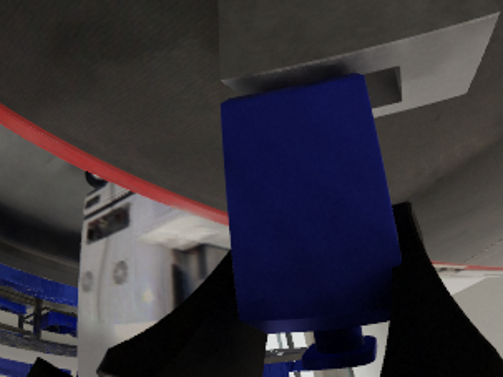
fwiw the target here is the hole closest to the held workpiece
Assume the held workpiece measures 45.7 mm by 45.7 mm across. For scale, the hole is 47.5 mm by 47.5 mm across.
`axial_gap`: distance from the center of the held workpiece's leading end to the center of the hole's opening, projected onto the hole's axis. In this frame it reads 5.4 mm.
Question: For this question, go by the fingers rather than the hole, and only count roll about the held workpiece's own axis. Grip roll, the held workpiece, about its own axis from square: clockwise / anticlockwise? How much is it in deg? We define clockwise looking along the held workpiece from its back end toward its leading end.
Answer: 10.0° clockwise
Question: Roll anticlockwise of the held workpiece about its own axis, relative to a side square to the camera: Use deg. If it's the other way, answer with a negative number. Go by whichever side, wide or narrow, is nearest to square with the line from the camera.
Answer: 9.4
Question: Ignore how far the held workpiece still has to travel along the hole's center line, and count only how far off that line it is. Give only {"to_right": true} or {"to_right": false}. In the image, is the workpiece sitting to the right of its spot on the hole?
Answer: {"to_right": false}
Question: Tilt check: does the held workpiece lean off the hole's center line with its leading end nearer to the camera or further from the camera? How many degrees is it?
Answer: 0.9° further
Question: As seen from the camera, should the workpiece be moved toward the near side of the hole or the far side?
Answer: far
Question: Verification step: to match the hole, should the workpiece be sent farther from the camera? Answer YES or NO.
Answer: YES
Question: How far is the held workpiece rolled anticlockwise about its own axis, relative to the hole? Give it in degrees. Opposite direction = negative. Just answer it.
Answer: -1.9
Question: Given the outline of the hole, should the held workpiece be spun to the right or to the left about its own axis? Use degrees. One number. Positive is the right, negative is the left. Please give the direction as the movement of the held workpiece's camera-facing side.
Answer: -1.9
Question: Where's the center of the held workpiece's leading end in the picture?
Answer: (304, 105)
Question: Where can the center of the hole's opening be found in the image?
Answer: (343, 99)
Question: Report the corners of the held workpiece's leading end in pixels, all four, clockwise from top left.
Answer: (220, 97), (361, 68), (369, 108), (262, 130)
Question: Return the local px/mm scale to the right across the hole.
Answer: 2.5
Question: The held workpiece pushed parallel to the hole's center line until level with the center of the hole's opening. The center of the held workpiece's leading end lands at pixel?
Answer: (302, 91)
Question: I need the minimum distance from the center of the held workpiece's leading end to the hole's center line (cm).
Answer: 2.3
